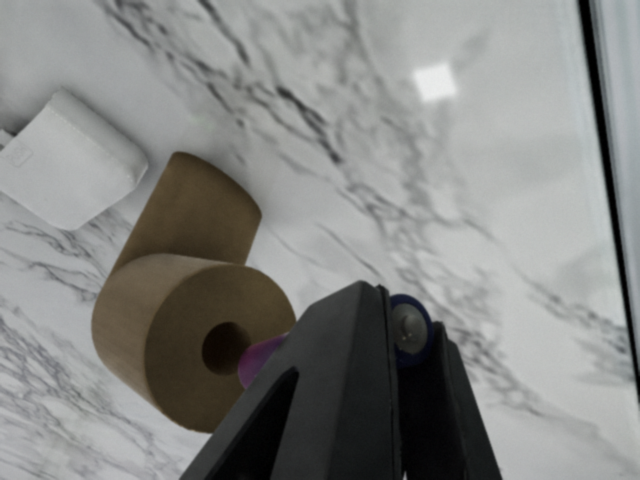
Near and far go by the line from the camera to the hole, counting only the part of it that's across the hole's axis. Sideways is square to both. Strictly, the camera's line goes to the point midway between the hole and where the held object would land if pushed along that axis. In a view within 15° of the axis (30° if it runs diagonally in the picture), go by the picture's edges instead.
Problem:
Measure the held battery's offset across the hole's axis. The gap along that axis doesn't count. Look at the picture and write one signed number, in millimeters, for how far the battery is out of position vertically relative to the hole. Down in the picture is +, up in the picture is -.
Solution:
+1.4 mm
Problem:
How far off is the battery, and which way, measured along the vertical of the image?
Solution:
1.4 mm toward the bottom
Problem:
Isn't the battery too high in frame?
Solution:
No
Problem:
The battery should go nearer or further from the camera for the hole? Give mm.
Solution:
Further, 1.5 mm.
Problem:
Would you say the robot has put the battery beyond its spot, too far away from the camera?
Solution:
No
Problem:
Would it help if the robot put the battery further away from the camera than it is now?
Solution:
Yes
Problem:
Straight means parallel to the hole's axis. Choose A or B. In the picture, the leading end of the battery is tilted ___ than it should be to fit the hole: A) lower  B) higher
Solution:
A
